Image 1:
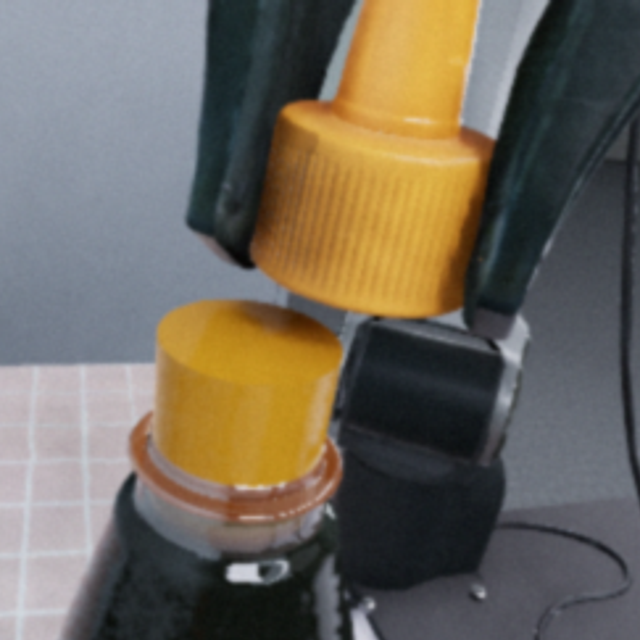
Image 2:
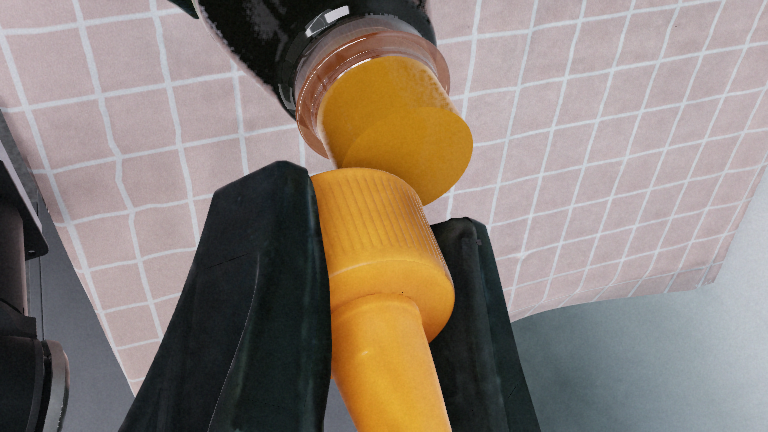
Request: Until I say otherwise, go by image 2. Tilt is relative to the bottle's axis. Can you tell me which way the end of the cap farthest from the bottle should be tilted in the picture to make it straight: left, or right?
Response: Right
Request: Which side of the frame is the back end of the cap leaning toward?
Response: Left
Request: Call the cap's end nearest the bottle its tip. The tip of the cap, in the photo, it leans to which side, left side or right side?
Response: right
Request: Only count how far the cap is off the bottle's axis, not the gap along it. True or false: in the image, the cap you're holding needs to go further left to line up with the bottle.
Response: False
